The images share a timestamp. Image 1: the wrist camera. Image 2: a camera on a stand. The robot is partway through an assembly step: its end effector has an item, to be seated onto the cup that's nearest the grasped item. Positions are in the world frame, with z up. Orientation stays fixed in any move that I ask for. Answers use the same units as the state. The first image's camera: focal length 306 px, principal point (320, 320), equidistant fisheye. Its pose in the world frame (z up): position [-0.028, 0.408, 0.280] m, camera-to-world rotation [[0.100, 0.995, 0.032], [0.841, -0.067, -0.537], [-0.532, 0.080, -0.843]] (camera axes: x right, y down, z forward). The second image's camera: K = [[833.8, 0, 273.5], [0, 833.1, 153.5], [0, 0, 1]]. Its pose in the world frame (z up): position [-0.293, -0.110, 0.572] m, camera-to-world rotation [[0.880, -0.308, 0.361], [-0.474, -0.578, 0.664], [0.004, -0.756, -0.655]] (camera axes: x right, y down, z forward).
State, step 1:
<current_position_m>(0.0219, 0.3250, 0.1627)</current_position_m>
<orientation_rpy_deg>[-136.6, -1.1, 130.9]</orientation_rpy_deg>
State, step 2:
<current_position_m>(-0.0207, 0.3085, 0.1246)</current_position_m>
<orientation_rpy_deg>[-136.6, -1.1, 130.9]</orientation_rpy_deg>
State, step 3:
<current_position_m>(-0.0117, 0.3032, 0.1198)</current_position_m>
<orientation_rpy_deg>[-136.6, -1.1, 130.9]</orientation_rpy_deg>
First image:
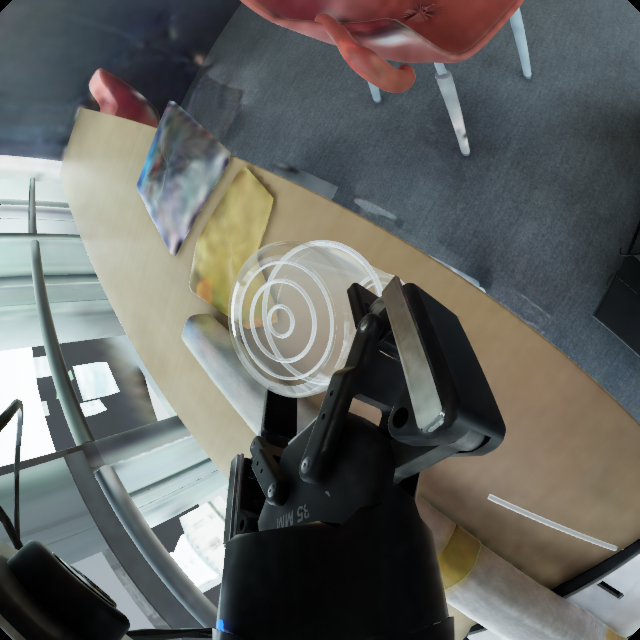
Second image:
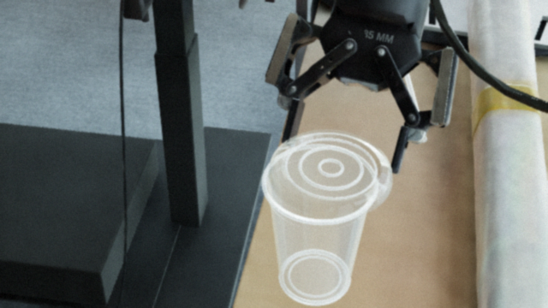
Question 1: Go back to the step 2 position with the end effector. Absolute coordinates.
(-0.0207, 0.3085, 0.1246)

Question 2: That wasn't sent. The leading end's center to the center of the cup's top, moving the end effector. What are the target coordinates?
(-0.0138, 0.3141, 0.1062)

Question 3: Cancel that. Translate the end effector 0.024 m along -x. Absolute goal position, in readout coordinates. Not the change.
(-0.0357, 0.3032, 0.1198)
